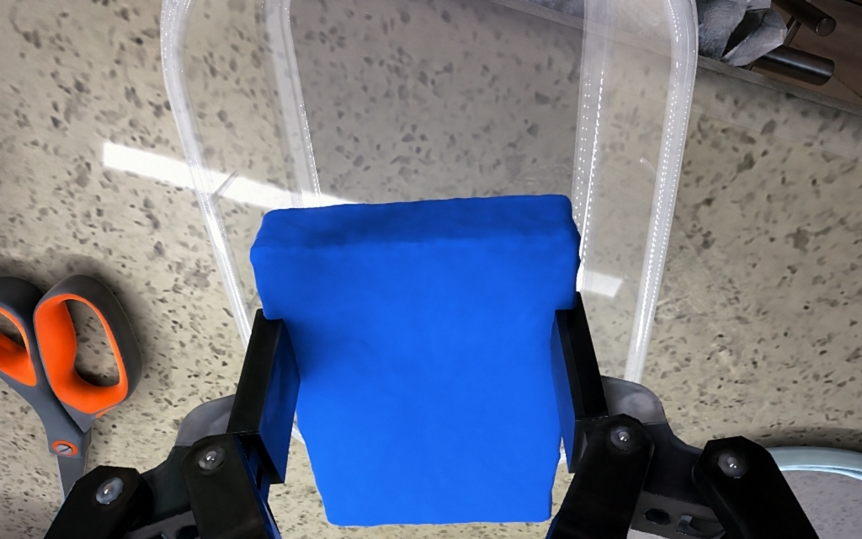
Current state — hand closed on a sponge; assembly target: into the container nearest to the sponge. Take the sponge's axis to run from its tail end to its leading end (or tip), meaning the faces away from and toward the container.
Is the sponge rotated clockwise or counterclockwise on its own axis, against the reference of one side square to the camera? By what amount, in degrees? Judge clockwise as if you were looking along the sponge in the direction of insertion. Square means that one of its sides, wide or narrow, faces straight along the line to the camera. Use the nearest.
Counterclockwise, 5°
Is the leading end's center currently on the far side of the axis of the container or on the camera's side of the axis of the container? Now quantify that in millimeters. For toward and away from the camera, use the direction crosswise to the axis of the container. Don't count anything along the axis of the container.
Far side, 25.0 mm
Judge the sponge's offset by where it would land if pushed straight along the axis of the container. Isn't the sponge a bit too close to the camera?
No
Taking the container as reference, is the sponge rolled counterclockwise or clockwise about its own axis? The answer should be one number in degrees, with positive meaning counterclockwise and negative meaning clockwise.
0
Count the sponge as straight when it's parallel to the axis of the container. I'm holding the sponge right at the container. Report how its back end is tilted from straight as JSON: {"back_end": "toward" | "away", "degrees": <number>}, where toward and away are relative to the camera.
{"back_end": "away", "degrees": 2}
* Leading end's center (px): [430, 365]
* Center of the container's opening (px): [435, 265]
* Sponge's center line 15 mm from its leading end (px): [428, 405]
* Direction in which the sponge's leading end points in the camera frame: [0.03, -0.61, 0.79]
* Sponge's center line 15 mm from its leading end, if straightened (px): [426, 404]
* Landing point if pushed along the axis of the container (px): [432, 331]
